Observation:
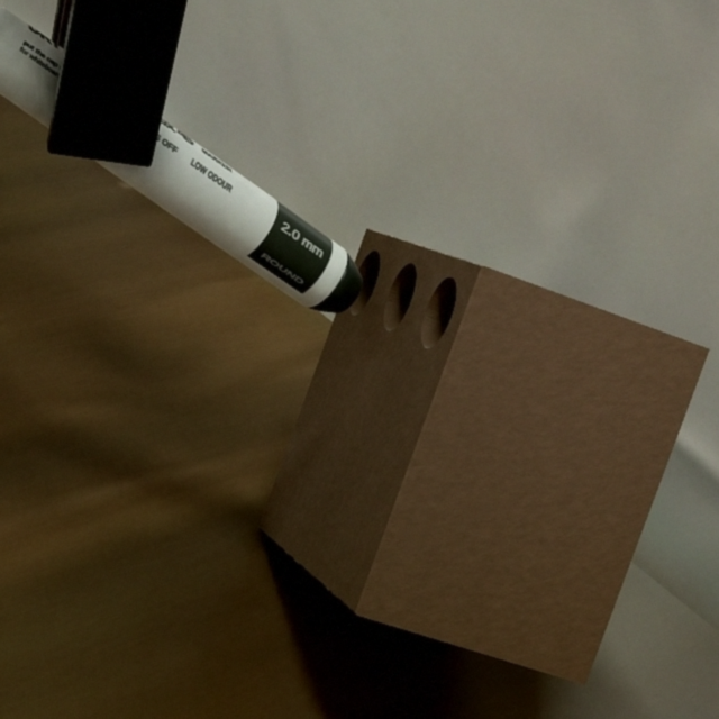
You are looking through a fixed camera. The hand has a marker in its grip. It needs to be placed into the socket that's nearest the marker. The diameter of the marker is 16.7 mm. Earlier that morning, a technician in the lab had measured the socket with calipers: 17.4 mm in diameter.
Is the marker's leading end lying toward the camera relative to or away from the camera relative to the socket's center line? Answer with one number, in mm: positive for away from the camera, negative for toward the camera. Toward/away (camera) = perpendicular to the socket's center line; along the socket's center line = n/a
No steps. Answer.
-7
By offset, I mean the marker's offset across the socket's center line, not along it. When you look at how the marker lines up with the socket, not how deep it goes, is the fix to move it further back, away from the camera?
Yes
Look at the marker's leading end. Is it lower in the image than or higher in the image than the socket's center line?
Lower
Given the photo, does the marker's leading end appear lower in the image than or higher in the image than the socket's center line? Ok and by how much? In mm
Lower, 4 mm
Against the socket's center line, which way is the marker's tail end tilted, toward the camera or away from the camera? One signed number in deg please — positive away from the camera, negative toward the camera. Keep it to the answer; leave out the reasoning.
-8
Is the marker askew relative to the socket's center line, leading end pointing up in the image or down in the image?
Down
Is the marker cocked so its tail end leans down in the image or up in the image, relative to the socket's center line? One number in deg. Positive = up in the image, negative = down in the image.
14
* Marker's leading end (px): x=349, y=295
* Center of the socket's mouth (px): x=399, y=297
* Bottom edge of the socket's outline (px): x=387, y=330
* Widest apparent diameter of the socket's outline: 71 px
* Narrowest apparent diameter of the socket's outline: 24 px
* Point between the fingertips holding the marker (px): x=98, y=114
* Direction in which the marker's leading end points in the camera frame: [0.74, 0.51, 0.45]
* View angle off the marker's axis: 65°
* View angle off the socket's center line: 71°
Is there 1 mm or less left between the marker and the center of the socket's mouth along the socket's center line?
No
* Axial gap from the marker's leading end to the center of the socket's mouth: 15 mm
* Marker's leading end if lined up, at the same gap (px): x=345, y=277
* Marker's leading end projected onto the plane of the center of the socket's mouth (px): x=404, y=314
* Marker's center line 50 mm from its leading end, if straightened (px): x=155, y=226
